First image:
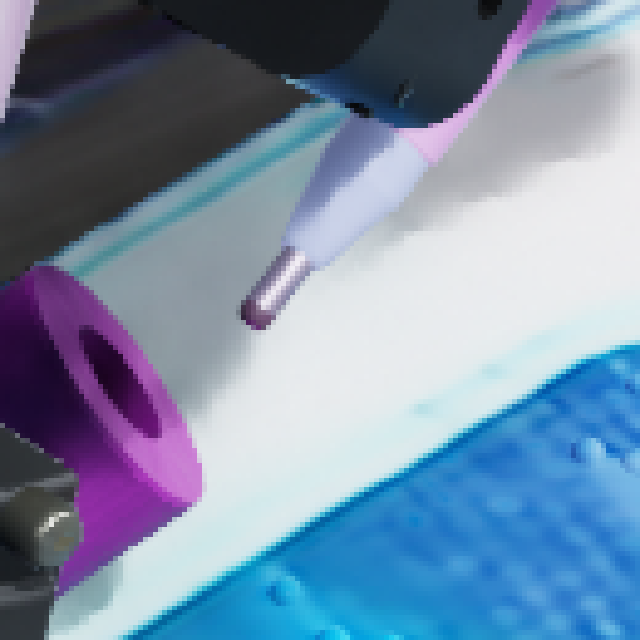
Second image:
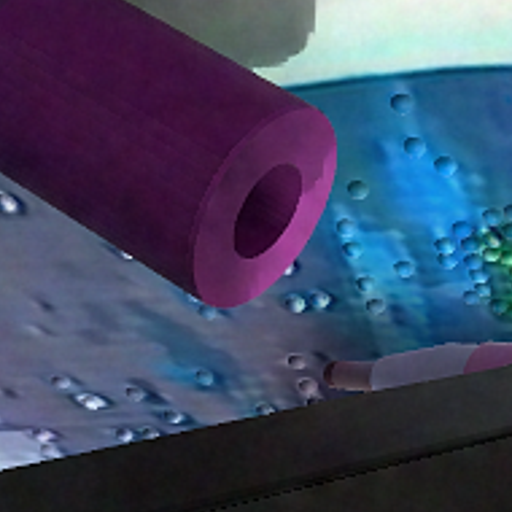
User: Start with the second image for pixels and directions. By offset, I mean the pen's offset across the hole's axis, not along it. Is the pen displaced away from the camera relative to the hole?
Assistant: Yes
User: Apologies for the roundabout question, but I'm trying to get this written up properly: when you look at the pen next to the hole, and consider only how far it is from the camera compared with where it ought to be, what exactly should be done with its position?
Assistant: Move it closer to the camera
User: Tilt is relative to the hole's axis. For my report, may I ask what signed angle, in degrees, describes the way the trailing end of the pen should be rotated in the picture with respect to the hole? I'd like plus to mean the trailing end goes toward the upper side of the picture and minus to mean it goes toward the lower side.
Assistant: -22°
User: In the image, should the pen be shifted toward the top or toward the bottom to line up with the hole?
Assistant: Toward the top
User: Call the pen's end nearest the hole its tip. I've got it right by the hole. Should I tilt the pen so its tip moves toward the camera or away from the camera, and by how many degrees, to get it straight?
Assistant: Tip toward the camera, 21°
